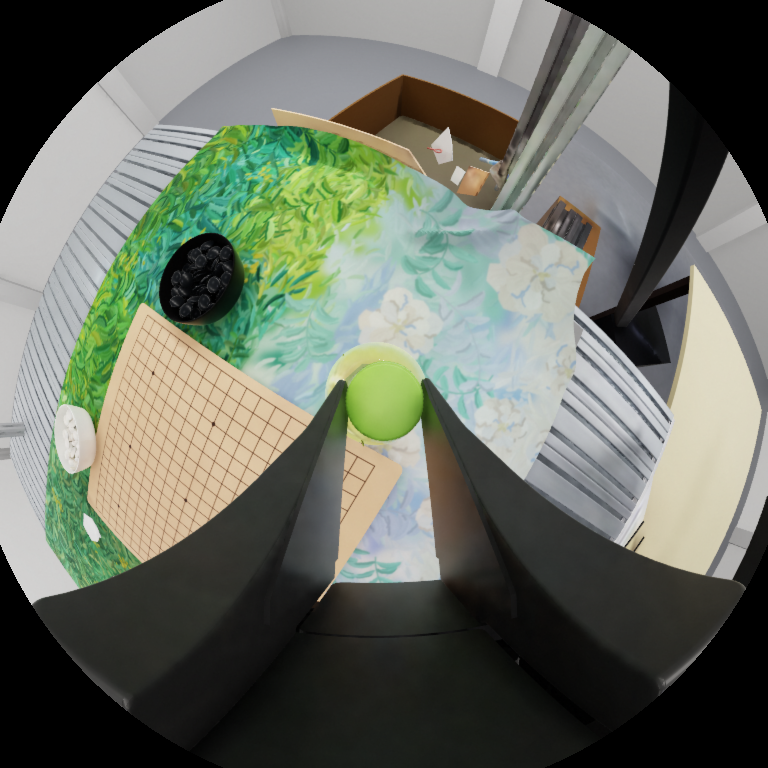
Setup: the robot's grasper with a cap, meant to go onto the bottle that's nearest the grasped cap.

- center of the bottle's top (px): [372, 392]
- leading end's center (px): [384, 399]
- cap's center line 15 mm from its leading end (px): [384, 402]
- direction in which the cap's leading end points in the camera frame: [-0.01, -0.02, 1.00]
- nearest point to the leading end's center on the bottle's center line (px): [372, 391]

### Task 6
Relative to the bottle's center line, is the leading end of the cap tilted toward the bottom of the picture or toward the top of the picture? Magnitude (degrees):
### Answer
up, 4°

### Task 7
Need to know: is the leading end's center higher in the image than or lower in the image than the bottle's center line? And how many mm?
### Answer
lower, 3.1 mm

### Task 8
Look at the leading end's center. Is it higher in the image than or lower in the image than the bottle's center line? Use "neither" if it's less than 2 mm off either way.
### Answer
lower
